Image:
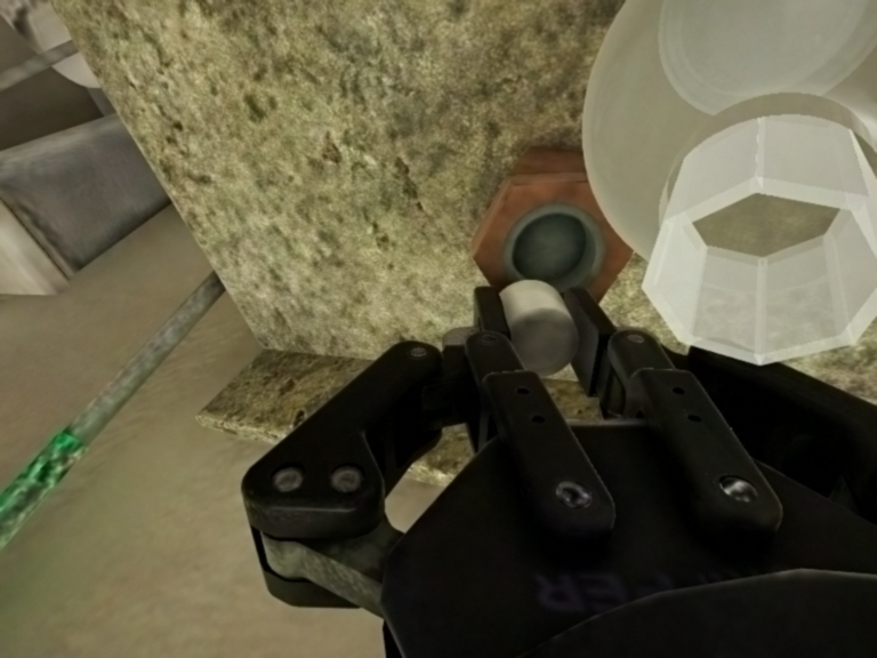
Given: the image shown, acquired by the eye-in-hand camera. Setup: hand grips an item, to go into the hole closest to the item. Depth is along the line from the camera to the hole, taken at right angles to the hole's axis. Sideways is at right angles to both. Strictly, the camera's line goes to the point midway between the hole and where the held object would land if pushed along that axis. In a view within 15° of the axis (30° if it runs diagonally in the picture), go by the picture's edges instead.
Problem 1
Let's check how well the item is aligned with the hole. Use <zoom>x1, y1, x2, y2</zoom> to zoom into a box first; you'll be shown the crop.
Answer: <zoom>400, 140, 670, 410</zoom>
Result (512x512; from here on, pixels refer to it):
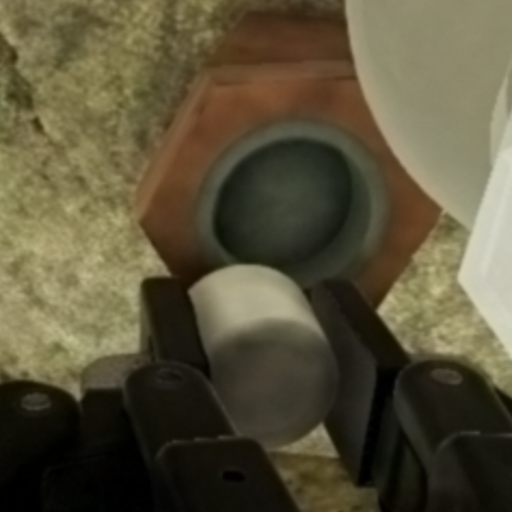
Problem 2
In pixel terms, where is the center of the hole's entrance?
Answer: [291, 217]
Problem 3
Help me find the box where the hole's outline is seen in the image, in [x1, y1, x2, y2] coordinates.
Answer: [212, 137, 371, 291]
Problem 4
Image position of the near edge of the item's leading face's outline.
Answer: [211, 272]
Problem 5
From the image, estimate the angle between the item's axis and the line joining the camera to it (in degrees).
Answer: 27
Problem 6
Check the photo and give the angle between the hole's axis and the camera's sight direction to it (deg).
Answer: 19
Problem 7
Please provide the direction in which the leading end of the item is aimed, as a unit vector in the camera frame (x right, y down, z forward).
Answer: [0.01, -0.46, 0.89]
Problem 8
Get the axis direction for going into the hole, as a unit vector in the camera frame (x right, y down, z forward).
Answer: [0.04, -0.40, 0.91]
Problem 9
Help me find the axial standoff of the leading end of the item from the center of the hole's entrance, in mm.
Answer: 9.0
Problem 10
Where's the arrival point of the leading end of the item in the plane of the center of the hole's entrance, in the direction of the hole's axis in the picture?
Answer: [235, 312]
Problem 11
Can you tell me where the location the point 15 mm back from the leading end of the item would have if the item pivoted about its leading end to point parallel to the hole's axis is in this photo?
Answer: [252, 361]
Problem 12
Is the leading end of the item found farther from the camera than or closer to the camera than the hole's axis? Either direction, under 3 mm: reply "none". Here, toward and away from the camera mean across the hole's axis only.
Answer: Farther
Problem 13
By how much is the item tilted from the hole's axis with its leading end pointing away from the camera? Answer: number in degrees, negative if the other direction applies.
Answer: -4
